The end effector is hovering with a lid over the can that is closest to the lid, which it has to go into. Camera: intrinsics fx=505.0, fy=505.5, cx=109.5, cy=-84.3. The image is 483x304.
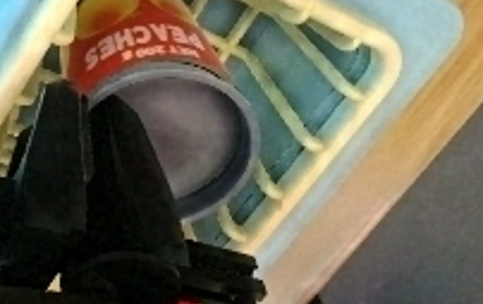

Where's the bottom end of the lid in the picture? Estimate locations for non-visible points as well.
(156, 135)

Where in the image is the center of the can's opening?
(158, 134)

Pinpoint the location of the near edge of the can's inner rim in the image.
(136, 66)

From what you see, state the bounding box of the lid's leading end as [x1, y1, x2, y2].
[69, 61, 242, 201]

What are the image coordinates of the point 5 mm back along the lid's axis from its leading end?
(159, 146)

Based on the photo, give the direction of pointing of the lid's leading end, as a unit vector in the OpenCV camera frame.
[-0.08, -0.34, 0.94]

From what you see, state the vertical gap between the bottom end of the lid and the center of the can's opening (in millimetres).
3.2

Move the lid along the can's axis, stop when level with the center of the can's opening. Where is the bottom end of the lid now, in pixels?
(154, 128)

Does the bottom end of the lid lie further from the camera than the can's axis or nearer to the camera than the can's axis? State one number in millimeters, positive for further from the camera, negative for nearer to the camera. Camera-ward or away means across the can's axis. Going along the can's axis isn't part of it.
-3.0

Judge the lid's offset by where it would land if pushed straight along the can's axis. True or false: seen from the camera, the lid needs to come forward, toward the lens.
False

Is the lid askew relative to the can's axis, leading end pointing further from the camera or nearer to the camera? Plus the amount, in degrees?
1 degree further

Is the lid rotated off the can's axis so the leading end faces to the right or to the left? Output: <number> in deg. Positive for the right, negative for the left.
4

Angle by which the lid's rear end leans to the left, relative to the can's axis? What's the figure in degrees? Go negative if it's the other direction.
4
